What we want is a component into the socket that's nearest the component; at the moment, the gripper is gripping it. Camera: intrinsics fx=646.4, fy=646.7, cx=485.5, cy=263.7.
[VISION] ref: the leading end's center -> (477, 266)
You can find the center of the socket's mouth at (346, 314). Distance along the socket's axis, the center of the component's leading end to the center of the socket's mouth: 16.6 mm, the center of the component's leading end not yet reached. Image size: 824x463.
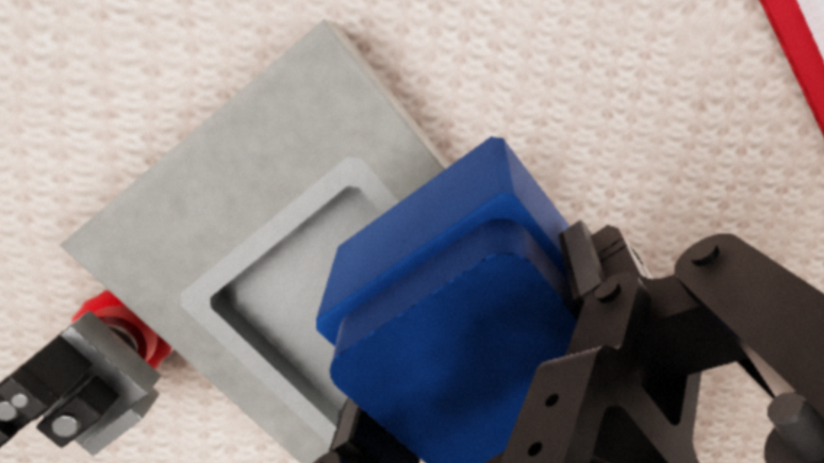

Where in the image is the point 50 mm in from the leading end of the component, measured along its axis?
(485, 378)

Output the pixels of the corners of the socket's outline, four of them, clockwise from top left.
(204, 301), (353, 180), (480, 326), (340, 431)

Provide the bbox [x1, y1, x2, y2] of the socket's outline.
[204, 180, 480, 431]

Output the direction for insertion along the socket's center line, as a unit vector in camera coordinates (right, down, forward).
[-0.11, -0.32, 0.94]

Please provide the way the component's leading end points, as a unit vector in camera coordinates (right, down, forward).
[-0.05, -0.51, 0.86]

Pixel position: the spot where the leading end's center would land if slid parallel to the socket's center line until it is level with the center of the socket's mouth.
(472, 250)

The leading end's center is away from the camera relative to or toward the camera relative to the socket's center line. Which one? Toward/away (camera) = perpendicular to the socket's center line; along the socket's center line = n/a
Toward

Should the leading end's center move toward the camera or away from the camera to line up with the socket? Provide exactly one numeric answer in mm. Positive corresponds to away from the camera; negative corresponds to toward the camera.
22

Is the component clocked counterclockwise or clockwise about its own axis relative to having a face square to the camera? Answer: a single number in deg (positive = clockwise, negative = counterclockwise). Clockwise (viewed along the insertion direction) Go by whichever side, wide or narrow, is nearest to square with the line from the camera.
-33.2

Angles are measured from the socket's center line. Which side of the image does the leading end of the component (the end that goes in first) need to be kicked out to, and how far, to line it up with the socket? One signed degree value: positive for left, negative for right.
2.8°

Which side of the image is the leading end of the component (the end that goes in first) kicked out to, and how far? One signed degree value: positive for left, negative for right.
-2.8°

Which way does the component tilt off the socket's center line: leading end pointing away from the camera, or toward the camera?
Toward
